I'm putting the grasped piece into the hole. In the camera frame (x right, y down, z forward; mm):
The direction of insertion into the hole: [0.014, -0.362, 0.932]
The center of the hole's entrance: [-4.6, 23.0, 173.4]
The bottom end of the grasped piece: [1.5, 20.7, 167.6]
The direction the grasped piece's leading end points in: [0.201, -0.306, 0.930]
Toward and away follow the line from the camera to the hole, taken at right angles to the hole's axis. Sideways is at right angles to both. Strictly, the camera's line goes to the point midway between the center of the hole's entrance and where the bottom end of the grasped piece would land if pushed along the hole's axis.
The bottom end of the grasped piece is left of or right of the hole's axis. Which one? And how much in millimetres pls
right, 6.0 mm
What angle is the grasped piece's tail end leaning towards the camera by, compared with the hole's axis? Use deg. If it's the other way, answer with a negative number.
3
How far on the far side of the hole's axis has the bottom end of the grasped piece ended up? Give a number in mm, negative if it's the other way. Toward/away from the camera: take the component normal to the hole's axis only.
-4.5
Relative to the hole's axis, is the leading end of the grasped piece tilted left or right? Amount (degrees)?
right, 11°
